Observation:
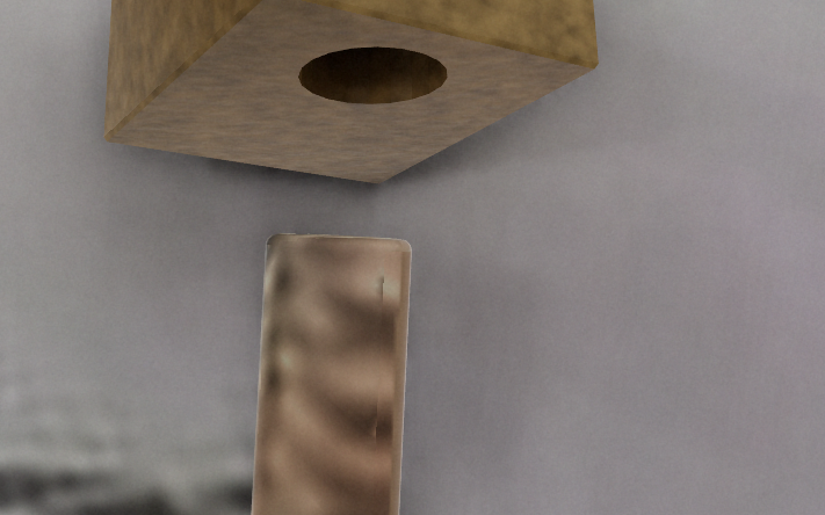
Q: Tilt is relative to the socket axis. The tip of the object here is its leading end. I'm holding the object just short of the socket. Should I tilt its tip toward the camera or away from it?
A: Away from the camera.
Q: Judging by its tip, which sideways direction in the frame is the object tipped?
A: Right
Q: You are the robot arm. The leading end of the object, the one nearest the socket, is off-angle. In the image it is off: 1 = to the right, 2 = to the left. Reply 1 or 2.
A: 1
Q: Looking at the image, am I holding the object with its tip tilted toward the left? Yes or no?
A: No
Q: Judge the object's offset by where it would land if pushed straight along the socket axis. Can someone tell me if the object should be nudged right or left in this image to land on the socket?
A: It should be nudged right.
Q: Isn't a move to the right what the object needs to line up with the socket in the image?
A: Yes
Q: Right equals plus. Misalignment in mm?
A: -4 mm
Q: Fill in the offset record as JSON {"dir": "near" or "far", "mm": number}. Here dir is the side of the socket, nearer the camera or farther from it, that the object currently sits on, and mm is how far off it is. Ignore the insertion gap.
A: {"dir": "near", "mm": 3}
